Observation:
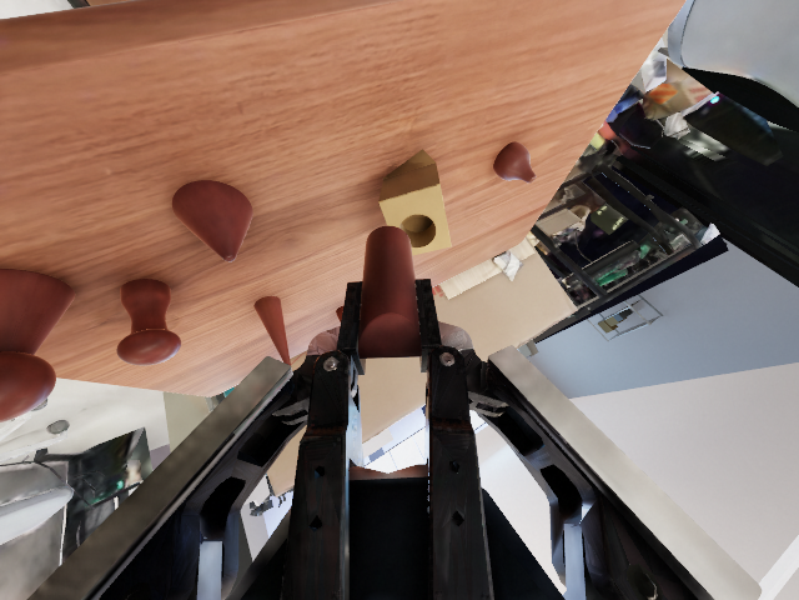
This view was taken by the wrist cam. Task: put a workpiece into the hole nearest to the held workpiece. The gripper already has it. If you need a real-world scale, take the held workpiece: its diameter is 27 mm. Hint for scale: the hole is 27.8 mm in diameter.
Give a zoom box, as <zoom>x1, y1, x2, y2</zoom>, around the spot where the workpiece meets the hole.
<zoom>250, 170, 530, 450</zoom>
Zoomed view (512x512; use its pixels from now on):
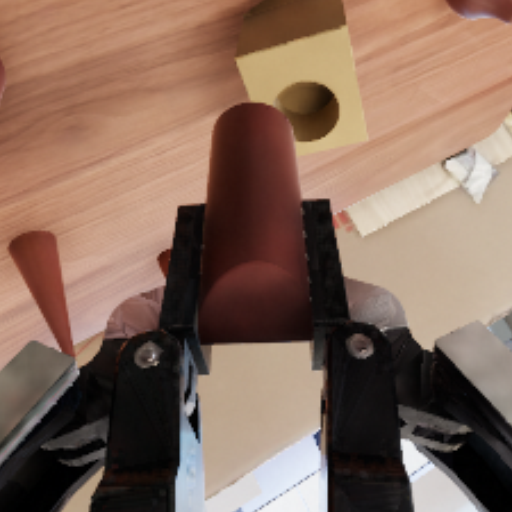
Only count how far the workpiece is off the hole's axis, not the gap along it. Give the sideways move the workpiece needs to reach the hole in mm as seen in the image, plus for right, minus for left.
+18.7 mm
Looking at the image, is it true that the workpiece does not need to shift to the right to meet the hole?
No
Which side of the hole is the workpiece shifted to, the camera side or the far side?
The camera side, 12.4 mm.
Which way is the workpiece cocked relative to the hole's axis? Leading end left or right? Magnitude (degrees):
left, 5°
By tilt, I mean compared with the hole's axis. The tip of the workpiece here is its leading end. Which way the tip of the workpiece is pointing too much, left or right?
It points too much to the left.
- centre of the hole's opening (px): [305, 113]
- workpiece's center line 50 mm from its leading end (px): [255, 254]
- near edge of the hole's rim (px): [308, 81]
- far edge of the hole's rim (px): [302, 142]
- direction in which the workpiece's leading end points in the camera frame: [-0.04, -0.73, 0.68]
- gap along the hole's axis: 38.4 mm
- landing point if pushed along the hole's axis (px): [260, 82]
